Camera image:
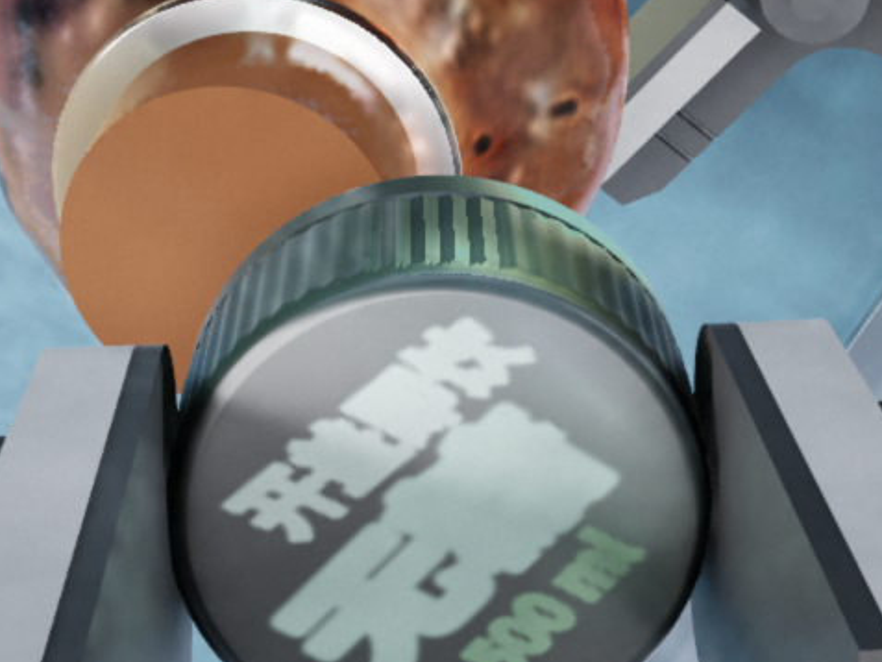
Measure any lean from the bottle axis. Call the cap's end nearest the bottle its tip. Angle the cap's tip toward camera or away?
toward
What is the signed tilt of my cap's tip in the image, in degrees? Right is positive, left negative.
-3°
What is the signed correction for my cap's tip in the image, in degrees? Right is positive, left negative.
3°
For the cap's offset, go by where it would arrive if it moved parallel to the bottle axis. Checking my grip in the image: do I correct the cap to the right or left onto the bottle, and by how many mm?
Left, 15.5 mm
